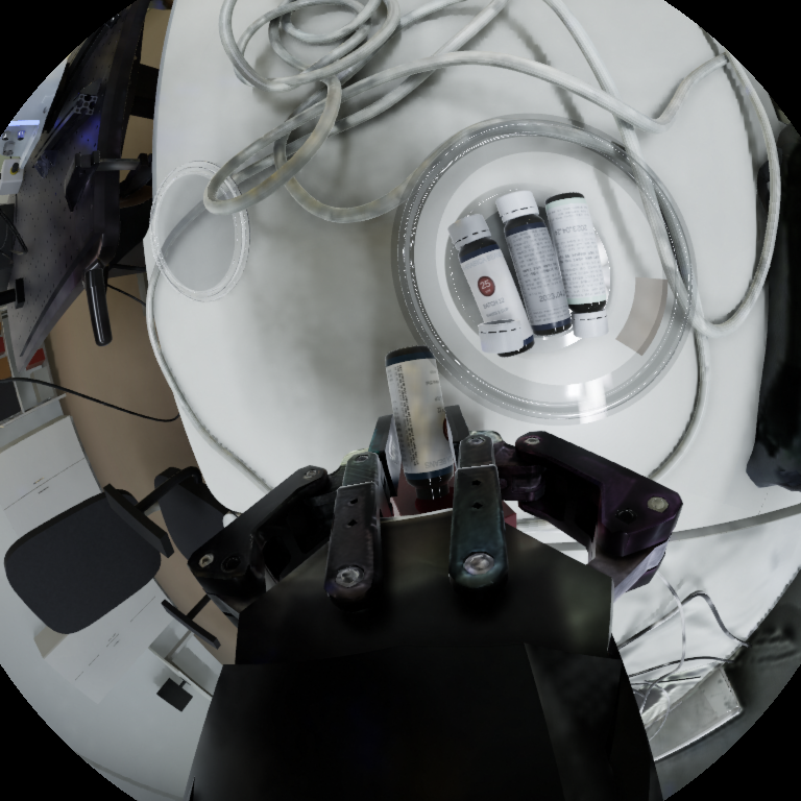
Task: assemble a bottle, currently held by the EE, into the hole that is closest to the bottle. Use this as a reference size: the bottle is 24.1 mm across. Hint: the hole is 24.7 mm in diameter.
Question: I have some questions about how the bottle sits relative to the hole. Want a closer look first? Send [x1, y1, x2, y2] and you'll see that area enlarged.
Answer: [290, 320, 560, 590]
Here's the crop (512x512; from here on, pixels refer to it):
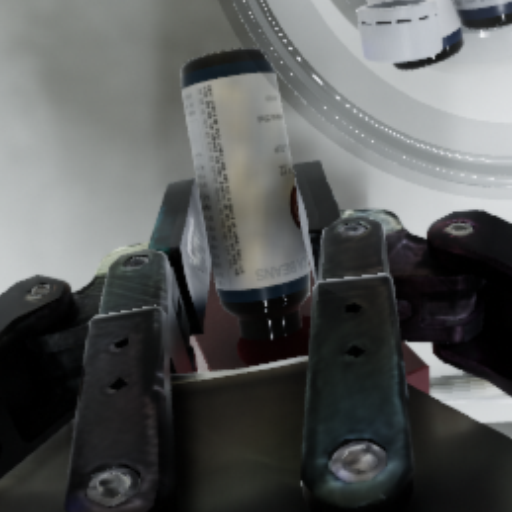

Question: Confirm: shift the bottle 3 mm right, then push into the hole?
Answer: No. Tilt the bottle's rear end 20 degrees towards the camera, pivoting on its leading end. Then make that move, and guide it straight in.
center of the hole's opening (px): (283, 341)
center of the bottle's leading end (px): (271, 329)
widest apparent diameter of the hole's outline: 95 px
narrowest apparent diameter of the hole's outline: 55 px
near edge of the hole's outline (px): (288, 370)
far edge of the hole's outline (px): (278, 315)
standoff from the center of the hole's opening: 5 mm
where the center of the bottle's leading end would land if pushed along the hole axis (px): (273, 344)
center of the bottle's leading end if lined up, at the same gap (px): (281, 327)
